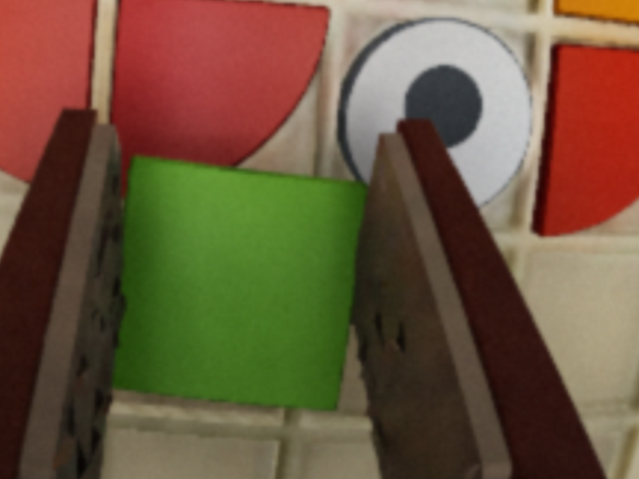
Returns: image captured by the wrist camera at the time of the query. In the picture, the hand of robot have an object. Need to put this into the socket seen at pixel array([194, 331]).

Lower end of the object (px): (234,282)
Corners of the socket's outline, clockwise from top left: (99,223), (306,240), (282,426), (89,411)
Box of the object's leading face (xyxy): [107, 154, 361, 400]
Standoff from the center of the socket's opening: 10.4 mm
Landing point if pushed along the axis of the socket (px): (231,257)
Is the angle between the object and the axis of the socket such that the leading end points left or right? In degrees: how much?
Left, 1.0 degrees
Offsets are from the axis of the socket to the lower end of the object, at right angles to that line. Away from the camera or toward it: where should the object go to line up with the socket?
Away from it
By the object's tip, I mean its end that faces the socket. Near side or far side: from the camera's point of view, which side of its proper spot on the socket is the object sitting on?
Near side
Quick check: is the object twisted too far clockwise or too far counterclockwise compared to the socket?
clockwise
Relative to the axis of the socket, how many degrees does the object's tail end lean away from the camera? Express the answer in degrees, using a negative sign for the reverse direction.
-8.4
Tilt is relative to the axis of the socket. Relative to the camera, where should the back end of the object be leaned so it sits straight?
Away from the camera
